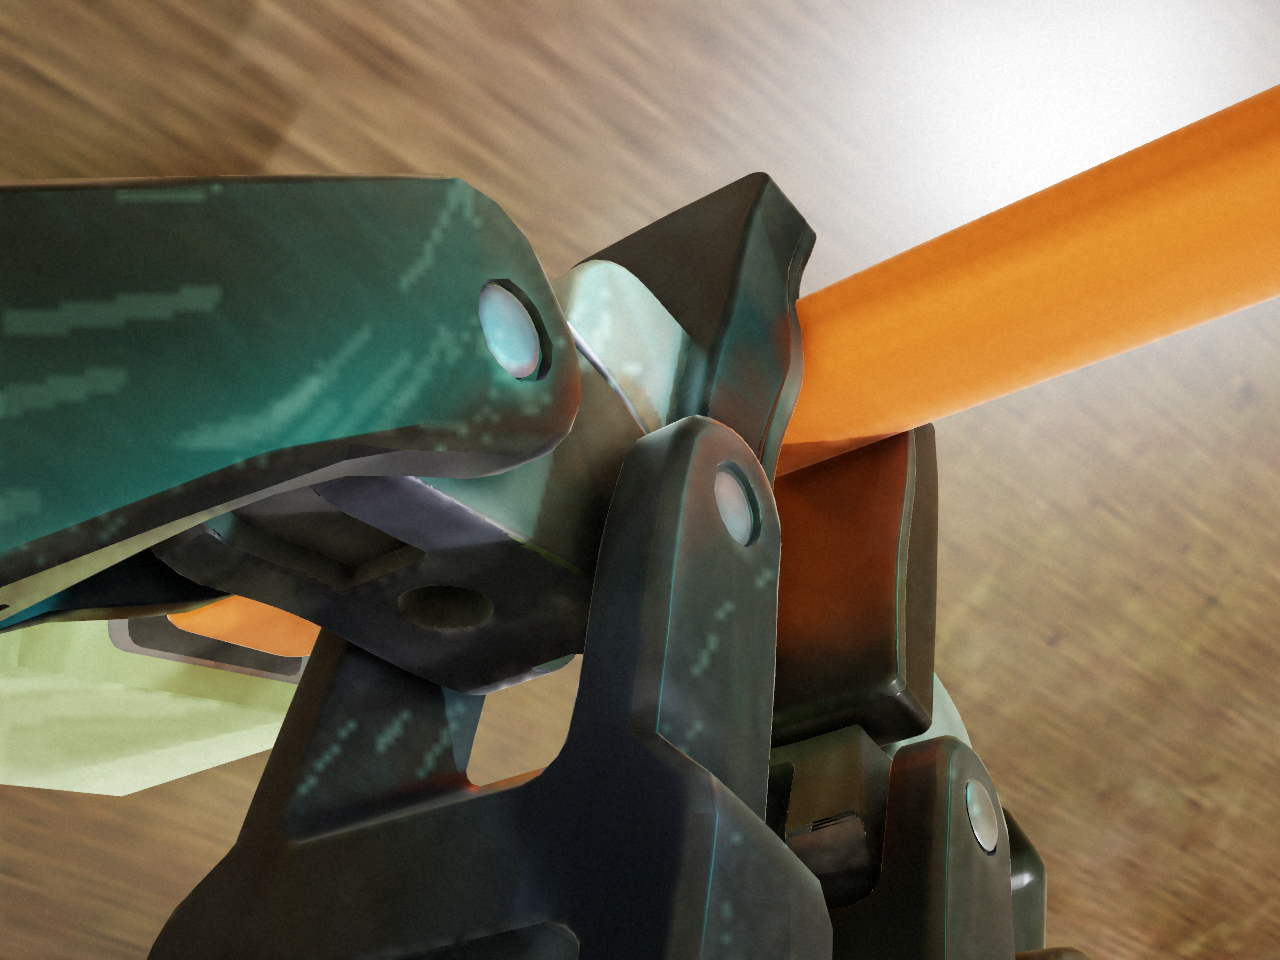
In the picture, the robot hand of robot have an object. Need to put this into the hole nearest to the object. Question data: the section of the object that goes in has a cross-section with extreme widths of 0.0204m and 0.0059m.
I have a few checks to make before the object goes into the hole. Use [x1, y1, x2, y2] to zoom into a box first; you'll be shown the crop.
[80, 500, 390, 810]
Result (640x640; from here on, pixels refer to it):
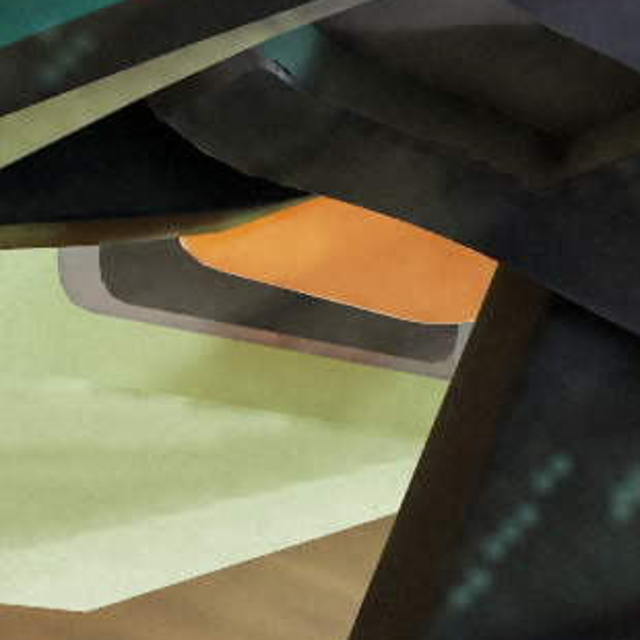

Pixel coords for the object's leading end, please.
(307, 251)

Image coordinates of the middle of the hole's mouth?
(290, 263)

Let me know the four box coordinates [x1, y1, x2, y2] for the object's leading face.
[158, 158, 441, 337]

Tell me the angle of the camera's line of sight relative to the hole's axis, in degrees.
38 degrees

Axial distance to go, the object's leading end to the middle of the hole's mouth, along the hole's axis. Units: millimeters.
2 mm

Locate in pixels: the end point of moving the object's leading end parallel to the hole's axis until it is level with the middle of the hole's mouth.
(289, 259)

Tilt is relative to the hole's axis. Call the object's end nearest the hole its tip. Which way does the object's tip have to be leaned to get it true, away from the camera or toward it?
Away

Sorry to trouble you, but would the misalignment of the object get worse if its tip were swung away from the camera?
No

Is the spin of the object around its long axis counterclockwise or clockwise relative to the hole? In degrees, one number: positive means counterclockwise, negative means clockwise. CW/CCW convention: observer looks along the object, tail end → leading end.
-1

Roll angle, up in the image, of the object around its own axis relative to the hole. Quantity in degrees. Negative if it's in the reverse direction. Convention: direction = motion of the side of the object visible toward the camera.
1
